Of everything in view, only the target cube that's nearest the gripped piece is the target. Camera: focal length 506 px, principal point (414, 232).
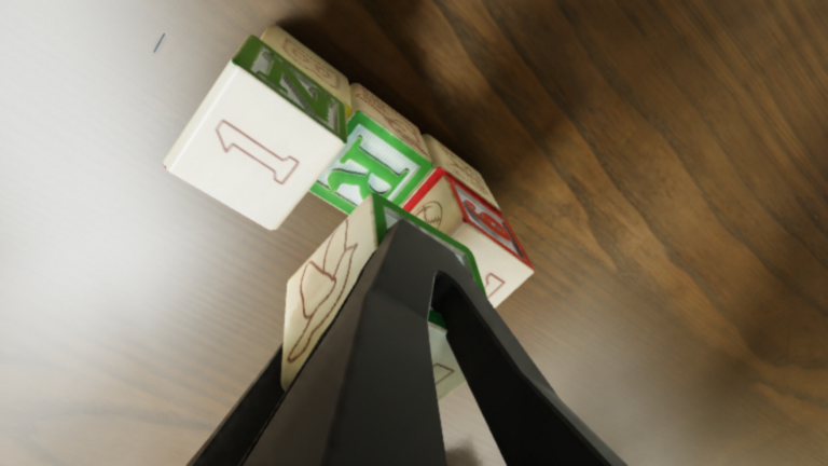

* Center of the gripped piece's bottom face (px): (380, 262)
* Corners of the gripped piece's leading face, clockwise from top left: (370, 187), (472, 248), (389, 320), (287, 276)
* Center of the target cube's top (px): (368, 175)

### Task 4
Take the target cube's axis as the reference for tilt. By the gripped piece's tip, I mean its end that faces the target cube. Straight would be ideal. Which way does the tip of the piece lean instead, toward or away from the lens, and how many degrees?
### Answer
Toward the lens, 10°

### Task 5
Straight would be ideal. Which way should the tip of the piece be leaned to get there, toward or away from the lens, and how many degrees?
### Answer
Away from the lens, 10°
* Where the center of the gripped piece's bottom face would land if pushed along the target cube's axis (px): (368, 174)
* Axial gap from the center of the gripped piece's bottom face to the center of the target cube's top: 47 mm
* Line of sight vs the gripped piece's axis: 45°
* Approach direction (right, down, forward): [-0.14, -0.52, 0.84]

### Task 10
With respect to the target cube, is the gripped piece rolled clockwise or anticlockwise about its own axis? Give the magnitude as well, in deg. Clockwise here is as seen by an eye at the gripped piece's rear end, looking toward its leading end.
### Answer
Clockwise, 1°

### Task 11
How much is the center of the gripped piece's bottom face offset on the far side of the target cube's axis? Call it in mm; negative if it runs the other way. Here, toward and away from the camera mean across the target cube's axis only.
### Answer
0
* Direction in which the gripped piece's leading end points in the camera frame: [-0.14, -0.66, 0.74]
